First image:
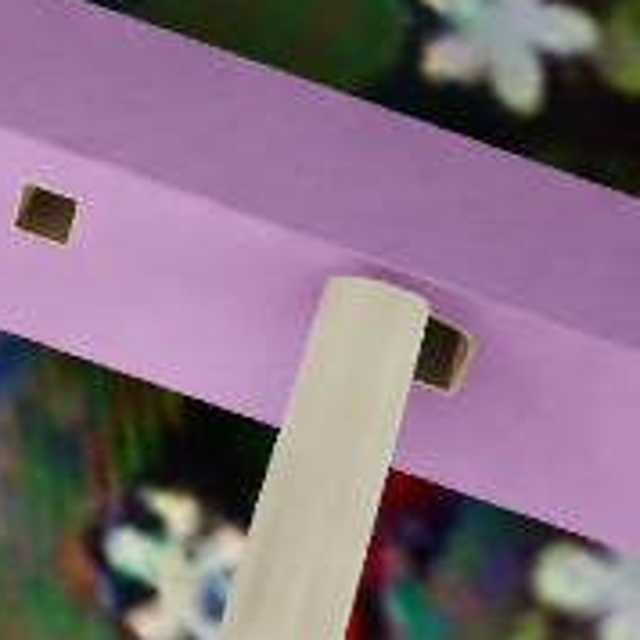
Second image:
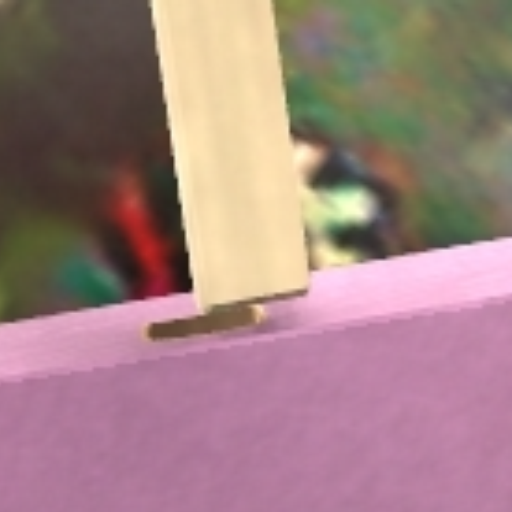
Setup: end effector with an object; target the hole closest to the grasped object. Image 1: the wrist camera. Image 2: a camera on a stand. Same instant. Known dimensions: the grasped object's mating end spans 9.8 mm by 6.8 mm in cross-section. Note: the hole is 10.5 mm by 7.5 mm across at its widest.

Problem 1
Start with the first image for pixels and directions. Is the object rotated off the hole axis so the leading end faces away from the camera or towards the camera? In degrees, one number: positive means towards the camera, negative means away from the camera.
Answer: 12
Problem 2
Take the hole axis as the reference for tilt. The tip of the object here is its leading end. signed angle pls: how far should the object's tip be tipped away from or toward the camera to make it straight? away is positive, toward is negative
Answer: +12°
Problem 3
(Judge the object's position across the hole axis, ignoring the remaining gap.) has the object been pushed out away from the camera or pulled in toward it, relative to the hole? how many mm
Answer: pulled in toward the camera, 5.2 mm
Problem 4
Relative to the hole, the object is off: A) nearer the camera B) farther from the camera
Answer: A
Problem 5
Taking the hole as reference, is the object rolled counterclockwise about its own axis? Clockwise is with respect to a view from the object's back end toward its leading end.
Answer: yes
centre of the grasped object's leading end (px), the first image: (376, 301)
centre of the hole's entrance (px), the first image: (411, 344)
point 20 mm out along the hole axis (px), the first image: (380, 474)
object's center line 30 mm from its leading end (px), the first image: (305, 556)
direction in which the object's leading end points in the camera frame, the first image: [0.24, -0.75, 0.62]
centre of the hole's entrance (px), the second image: (202, 324)
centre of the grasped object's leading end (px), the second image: (255, 304)
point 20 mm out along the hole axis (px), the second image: (172, 104)
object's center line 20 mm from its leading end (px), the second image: (220, 75)
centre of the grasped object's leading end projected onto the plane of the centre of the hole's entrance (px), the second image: (258, 328)
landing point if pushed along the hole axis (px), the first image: (379, 289)
